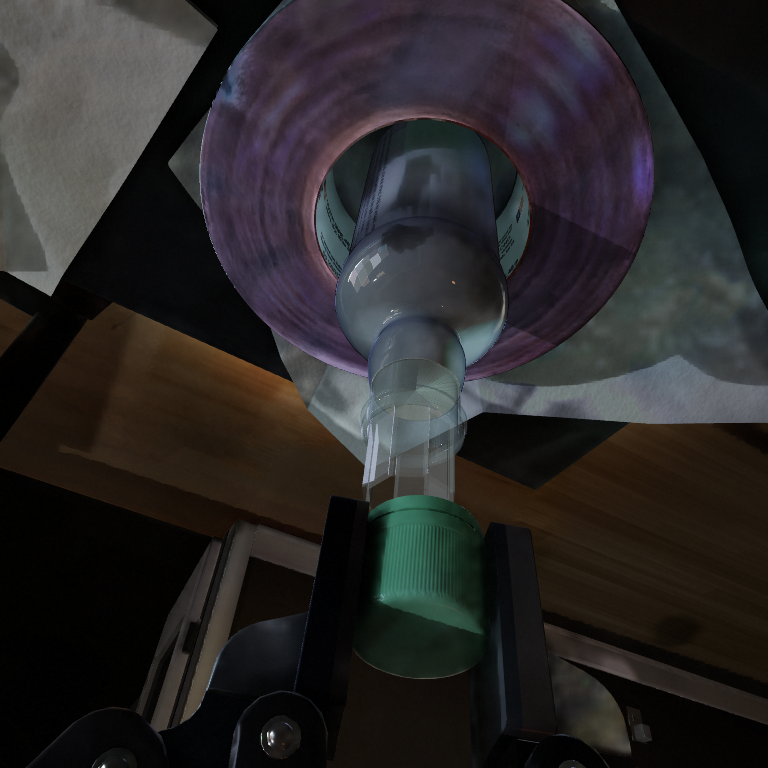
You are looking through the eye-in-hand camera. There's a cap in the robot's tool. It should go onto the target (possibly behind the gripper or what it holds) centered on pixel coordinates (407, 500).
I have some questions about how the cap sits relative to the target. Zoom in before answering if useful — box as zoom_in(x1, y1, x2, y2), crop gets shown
zoom_in(230, 370, 550, 690)
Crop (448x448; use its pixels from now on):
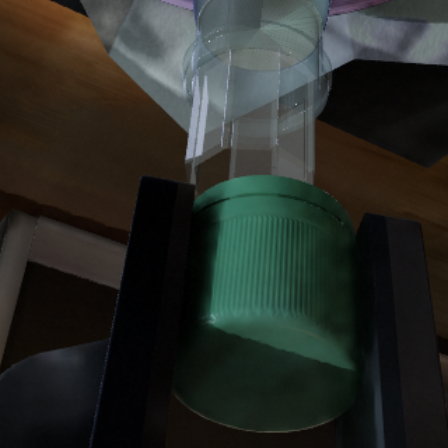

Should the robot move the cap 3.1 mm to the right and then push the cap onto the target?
No. That move goes the wrong way. Swing the cap's back end 9.4° further from the camera, pivoting on its leading end. Shift the cap 3.1 mm to the left. Then push it straight on.
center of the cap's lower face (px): (267, 235)
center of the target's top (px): (249, 182)
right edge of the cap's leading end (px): (354, 241)
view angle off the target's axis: 55.5°
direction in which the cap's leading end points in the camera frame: [0.08, -0.57, 0.82]
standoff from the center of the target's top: 8.6 mm
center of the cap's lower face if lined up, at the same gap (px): (245, 233)
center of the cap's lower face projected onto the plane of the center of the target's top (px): (269, 185)
